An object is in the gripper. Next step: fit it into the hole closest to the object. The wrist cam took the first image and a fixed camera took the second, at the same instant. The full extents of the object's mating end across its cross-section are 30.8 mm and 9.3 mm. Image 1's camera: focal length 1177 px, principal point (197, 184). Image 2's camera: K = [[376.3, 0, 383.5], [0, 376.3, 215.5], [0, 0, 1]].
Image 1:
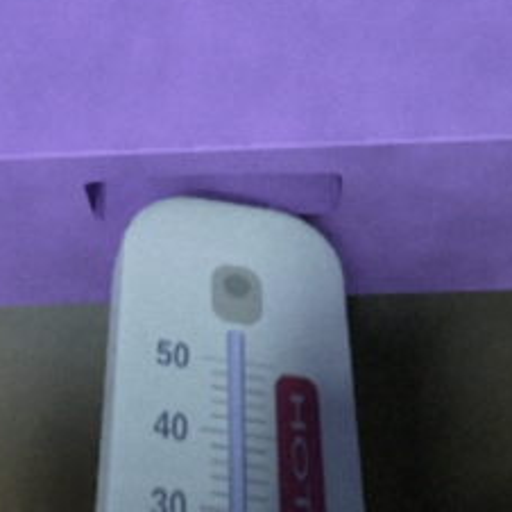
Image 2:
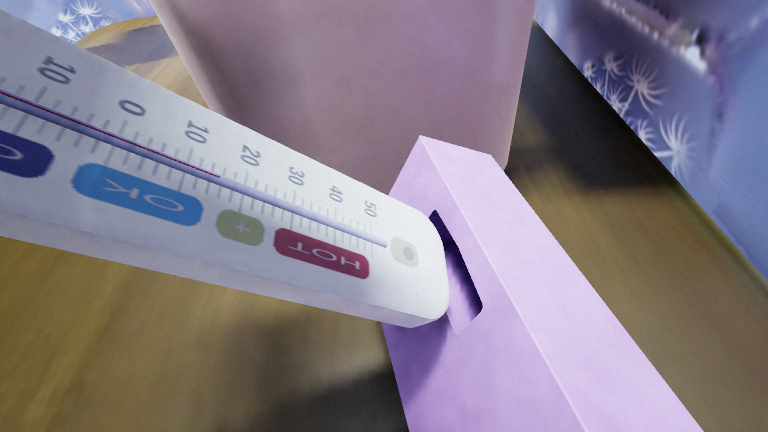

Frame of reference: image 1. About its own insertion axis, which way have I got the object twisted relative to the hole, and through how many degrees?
Clockwise, through 17 degrees.
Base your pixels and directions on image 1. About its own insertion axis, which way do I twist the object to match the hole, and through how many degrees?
Counterclockwise, through 17 degrees.
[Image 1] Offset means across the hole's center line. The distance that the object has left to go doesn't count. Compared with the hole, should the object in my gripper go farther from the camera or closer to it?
It should go closer to the camera.
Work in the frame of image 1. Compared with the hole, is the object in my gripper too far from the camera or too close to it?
It's too far from the camera.
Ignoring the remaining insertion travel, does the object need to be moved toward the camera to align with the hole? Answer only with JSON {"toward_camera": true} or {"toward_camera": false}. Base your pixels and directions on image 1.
{"toward_camera": true}
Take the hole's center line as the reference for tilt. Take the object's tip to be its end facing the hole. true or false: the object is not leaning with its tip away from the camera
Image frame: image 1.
false
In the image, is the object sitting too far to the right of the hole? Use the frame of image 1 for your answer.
Yes
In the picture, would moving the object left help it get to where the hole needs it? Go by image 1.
Yes
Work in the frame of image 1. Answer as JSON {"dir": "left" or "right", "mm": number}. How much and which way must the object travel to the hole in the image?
{"dir": "left", "mm": 1.9}
